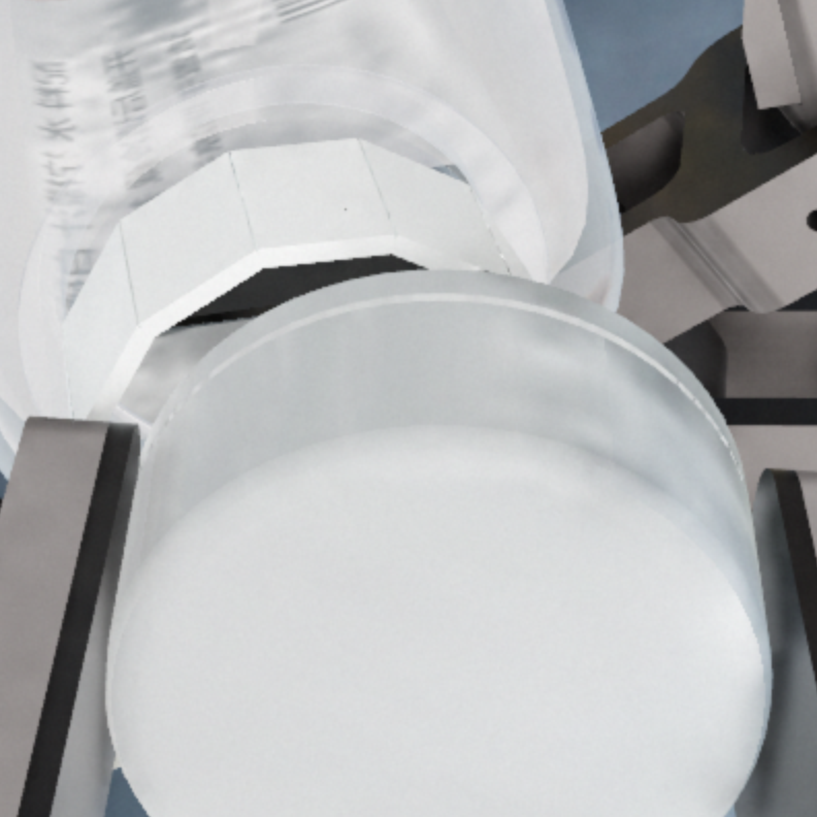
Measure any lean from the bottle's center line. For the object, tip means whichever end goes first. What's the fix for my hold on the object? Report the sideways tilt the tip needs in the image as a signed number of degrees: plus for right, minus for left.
-11.8°
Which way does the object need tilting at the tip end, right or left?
Left
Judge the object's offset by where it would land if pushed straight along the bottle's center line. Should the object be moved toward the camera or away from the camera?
toward the camera
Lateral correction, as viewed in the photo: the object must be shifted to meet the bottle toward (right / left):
Left
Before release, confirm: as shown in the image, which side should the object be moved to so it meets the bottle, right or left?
Left
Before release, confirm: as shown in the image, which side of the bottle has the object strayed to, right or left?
Right
